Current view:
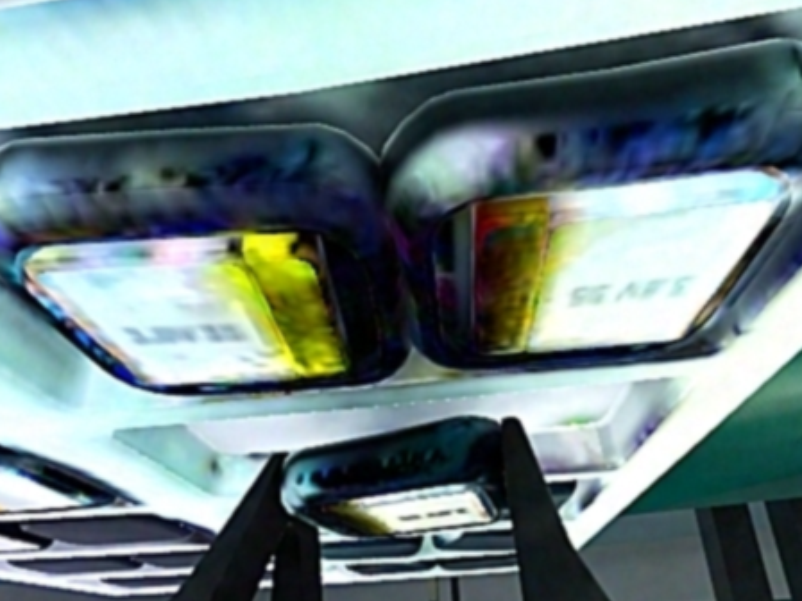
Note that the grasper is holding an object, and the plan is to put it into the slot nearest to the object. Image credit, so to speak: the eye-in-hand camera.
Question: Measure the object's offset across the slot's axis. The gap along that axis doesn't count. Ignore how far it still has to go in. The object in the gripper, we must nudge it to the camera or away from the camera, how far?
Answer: Away from the camera, 3.7 mm.
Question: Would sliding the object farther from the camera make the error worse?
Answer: No
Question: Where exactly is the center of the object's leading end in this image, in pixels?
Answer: (403, 460)
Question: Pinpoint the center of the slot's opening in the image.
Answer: (401, 453)
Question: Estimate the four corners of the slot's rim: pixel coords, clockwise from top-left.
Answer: (94, 432), (698, 375), (621, 468), (219, 501)
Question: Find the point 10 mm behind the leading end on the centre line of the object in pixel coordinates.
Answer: (405, 501)
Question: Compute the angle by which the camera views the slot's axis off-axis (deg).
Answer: 67 degrees
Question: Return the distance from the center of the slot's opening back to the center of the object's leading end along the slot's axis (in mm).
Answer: 3.3 mm
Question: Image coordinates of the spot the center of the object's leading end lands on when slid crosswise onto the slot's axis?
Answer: (402, 466)
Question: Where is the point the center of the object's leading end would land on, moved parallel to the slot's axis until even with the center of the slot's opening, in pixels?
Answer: (403, 447)
